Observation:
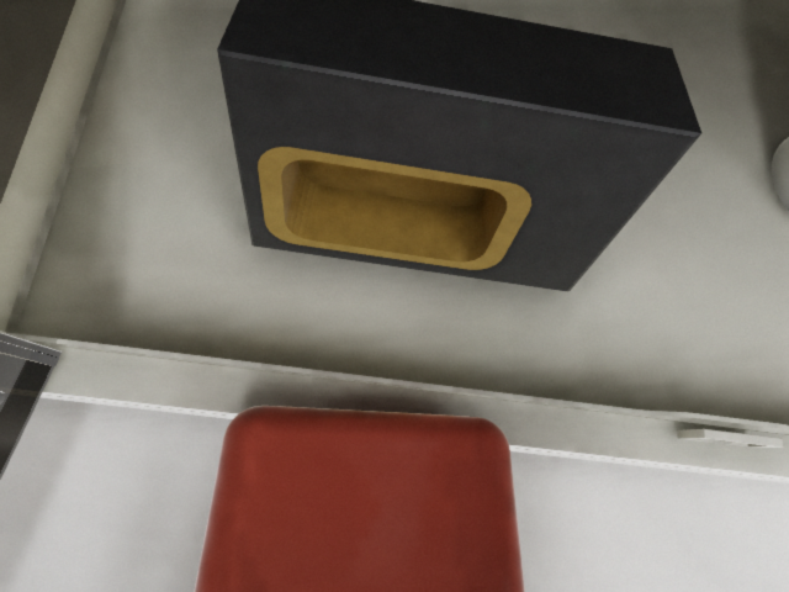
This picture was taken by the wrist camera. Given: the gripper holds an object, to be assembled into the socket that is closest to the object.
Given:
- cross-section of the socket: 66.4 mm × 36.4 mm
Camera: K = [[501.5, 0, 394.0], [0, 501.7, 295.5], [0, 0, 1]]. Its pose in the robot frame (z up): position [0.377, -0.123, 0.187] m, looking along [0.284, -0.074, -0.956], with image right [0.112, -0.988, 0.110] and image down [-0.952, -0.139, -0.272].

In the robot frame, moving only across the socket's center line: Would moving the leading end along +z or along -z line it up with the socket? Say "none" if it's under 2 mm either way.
+z
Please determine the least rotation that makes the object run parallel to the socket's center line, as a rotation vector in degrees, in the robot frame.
[-1, 0, -4]
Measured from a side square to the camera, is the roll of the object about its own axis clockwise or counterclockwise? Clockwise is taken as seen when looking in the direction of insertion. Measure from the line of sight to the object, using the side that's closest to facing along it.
Clockwise
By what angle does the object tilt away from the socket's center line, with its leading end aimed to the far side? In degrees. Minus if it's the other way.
0
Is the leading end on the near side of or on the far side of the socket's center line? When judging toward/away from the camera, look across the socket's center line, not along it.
Far side
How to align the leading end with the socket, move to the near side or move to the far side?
Near side
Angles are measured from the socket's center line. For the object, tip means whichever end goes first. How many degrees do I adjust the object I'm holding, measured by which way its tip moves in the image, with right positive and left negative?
4°
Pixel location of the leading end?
[368, 424]
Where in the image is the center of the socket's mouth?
[391, 216]
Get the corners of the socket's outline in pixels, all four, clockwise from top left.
[279, 155], [515, 192], [479, 265], [285, 236]
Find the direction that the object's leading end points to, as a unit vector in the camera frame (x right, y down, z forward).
[0.01, -0.85, 0.52]
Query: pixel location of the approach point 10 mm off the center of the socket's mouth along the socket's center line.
[388, 242]
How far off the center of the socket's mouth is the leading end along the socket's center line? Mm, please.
63.7 mm
